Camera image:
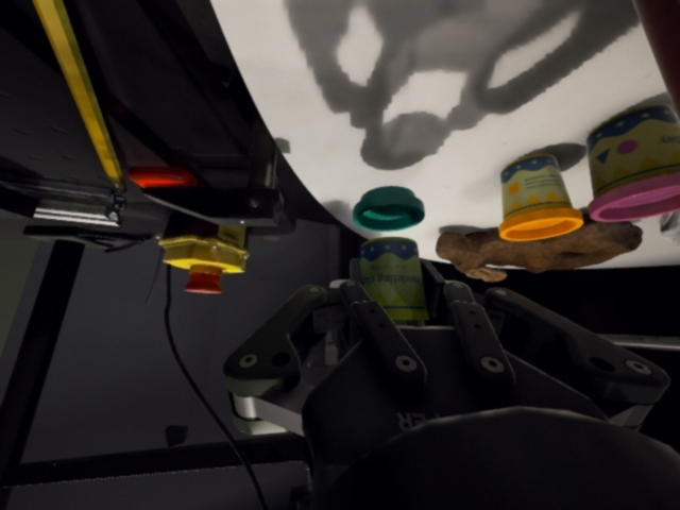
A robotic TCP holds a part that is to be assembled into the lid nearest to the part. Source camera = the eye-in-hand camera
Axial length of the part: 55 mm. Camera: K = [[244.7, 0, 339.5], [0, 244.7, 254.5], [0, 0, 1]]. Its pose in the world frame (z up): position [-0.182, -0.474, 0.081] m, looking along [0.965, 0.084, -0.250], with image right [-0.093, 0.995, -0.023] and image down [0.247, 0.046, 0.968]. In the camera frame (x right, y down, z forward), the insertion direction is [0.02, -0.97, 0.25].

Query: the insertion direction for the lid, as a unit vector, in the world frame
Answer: [0.00, 0.00, -1.00]
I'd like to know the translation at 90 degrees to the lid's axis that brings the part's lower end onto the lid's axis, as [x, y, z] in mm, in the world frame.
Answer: [5.6, 1.8, 0.0]
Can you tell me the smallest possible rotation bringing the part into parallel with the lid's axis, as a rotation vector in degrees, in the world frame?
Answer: [1, 0, 0]
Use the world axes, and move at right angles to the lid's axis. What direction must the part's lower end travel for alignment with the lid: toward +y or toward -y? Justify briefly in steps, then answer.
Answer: Move to the right ≈ 0.1 mm, along [-0.29, 0.96, 0.00]
Move further from the camera ≈ 5.9 mm, along [0.96, 0.29, 0.00]
y: 0.1 × 0.96 + 5.9 × 0.29 = 1.8 mm
So: +y
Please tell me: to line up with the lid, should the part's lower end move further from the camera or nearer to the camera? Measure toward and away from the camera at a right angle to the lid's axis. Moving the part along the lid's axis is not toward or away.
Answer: further
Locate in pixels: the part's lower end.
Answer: (388, 244)
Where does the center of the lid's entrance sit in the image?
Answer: (388, 219)
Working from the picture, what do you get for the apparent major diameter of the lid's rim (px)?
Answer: 61 px
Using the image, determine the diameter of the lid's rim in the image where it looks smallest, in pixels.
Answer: 23 px
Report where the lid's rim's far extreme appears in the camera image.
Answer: (388, 230)
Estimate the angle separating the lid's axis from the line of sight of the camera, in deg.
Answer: 68°
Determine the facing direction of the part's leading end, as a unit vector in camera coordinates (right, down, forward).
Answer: [0.01, -0.97, 0.25]
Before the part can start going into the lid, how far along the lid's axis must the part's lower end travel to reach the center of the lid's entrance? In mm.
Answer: 20.7 mm
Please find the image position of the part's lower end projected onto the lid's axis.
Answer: (388, 247)
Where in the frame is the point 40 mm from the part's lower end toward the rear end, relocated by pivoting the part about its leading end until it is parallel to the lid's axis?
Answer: (390, 304)
